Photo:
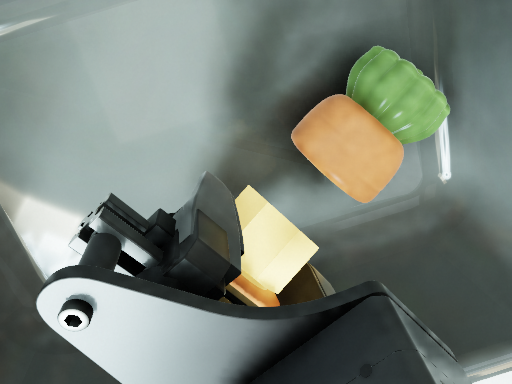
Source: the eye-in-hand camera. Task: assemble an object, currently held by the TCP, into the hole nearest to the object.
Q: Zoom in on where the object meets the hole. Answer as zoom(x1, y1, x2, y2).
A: zoom(200, 90, 390, 280)
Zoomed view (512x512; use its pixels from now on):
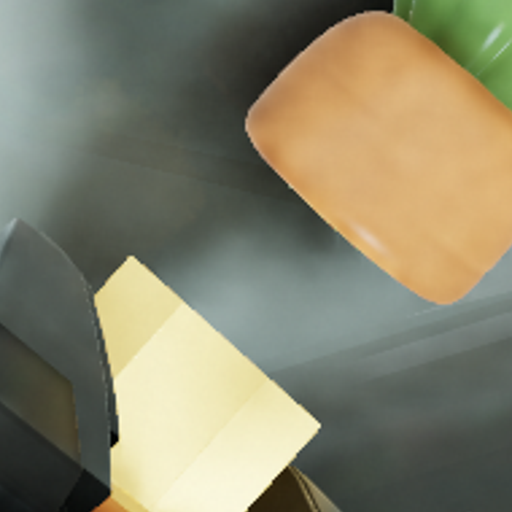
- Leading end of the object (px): (225, 338)
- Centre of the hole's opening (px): (341, 216)
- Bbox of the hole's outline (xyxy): [252, 139, 428, 296]
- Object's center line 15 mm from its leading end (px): (141, 434)
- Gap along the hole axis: 17.9 mm
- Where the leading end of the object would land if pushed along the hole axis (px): (329, 225)
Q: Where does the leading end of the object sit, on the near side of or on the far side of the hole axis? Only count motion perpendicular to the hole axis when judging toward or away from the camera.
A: Near side
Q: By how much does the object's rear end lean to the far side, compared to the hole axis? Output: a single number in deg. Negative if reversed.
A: -14
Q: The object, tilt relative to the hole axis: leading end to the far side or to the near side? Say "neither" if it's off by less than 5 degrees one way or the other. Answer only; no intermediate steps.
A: Far side
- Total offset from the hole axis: 18.3 mm
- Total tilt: 14 degrees
